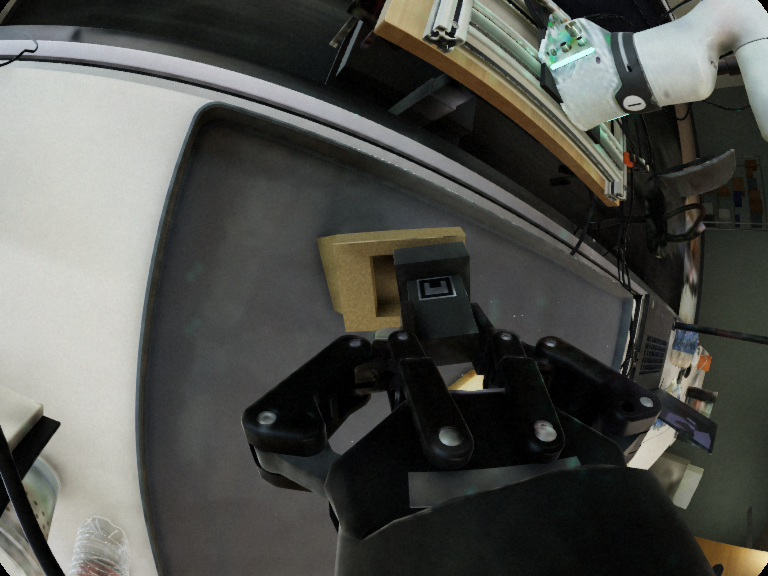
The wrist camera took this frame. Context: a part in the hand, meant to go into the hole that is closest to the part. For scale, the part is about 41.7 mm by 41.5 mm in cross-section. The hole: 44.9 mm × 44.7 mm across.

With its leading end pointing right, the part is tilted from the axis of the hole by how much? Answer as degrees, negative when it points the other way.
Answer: 0
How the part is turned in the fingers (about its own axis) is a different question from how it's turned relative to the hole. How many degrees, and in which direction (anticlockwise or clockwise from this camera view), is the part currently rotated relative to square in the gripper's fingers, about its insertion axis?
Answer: 10°, anticlockwise
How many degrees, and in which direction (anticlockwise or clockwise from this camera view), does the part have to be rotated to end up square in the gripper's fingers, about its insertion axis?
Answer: 10°, clockwise
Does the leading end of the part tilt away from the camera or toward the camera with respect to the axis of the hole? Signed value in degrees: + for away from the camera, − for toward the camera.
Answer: -8
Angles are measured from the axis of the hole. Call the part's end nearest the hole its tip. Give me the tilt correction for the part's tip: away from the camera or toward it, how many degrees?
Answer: Away from the camera, 8°
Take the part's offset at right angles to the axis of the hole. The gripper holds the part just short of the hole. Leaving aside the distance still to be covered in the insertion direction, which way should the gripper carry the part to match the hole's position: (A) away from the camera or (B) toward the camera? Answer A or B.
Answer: A
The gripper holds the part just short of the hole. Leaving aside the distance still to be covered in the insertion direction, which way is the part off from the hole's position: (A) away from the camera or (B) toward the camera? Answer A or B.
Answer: B
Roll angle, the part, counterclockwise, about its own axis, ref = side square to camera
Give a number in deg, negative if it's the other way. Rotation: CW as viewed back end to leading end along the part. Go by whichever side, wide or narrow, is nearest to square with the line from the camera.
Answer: -5
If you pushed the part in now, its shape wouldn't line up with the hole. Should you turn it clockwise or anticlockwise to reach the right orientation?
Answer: Turn it clockwise.
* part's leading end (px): (431, 274)
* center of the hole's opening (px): (406, 286)
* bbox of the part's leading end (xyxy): [393, 240, 464, 305]
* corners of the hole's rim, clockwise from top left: (369, 256), (440, 251), (441, 313), (375, 317)
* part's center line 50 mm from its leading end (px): (441, 327)
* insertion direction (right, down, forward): [0.04, -0.43, 0.90]
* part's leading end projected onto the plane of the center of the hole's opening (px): (430, 270)
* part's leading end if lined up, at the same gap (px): (407, 290)
